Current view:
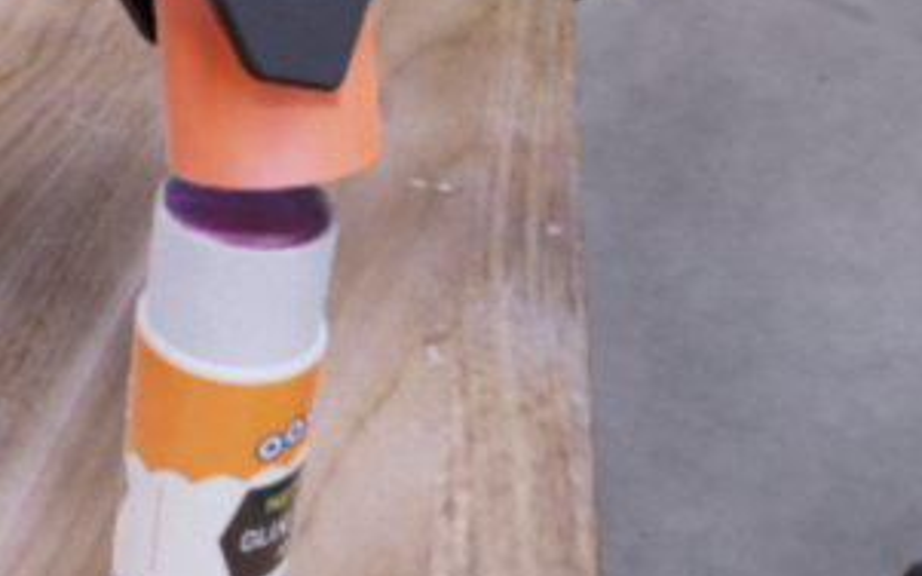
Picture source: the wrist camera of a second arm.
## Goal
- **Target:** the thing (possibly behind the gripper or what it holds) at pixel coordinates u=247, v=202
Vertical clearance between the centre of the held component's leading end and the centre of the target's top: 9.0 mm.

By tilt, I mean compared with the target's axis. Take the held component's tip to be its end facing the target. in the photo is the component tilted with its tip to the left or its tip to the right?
right
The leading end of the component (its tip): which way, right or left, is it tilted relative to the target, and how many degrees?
Right, 12°
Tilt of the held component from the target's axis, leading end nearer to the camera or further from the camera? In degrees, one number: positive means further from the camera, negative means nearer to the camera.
-11
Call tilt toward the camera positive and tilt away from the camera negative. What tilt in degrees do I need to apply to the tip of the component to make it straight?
-11°
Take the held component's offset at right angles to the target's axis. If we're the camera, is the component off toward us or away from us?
toward us
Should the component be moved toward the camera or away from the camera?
away from the camera
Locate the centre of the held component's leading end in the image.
(272, 157)
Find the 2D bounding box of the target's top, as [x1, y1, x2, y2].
[156, 158, 340, 252]
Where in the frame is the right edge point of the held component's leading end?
(380, 151)
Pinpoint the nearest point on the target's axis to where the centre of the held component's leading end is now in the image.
(255, 143)
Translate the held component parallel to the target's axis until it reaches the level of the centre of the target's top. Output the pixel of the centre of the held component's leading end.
(264, 216)
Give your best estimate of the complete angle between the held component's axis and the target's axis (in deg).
16
